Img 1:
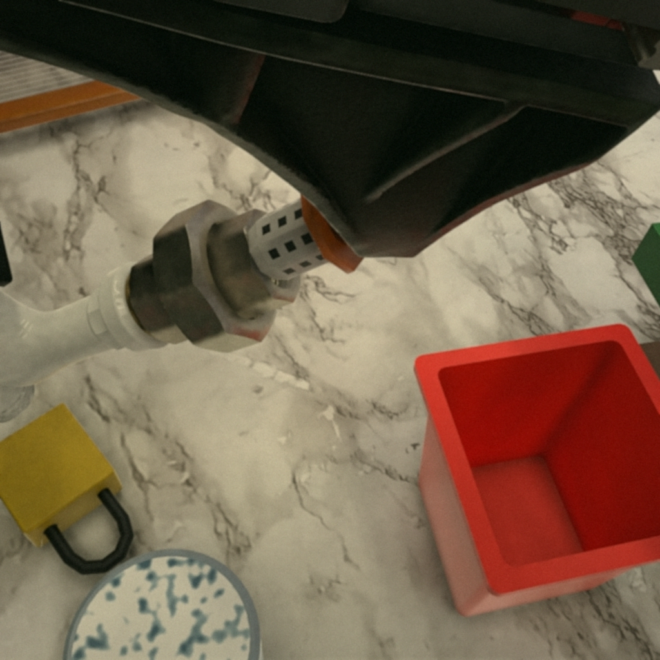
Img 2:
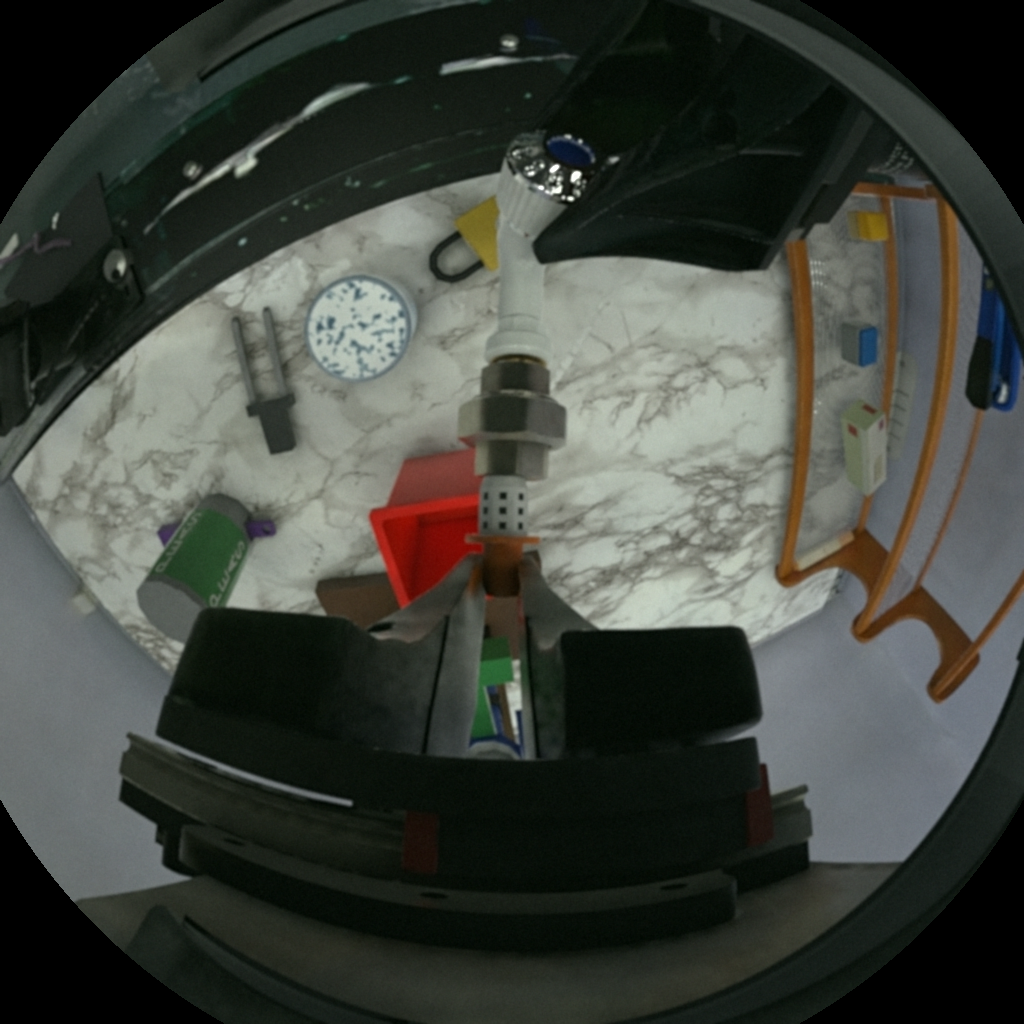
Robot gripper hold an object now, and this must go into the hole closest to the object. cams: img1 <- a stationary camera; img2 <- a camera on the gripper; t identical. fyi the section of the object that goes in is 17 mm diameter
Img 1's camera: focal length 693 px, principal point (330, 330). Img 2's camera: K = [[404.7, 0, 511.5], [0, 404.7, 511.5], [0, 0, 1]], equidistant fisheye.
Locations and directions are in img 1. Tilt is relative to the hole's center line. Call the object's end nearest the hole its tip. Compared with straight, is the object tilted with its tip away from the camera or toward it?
It's tilted with its tip away from the camera.
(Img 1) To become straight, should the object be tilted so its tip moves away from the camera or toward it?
It should be tilted so its tip moves toward the camera.
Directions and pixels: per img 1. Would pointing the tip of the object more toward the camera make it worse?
No
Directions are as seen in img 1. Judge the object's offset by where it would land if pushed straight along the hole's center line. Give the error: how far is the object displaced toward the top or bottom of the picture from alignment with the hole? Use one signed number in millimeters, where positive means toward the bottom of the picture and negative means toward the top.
-1.9 mm
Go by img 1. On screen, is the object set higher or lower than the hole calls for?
higher
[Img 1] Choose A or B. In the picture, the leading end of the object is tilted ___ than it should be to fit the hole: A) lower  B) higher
A
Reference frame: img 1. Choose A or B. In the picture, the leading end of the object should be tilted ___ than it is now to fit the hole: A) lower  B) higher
B
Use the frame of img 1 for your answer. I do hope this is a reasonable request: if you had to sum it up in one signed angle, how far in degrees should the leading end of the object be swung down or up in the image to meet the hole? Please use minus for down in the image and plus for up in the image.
+3°
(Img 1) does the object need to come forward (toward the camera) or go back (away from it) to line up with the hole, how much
back, 6.9 mm
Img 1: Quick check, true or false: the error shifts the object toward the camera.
True
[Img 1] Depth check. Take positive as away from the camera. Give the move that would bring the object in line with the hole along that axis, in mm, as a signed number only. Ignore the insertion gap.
+6.9
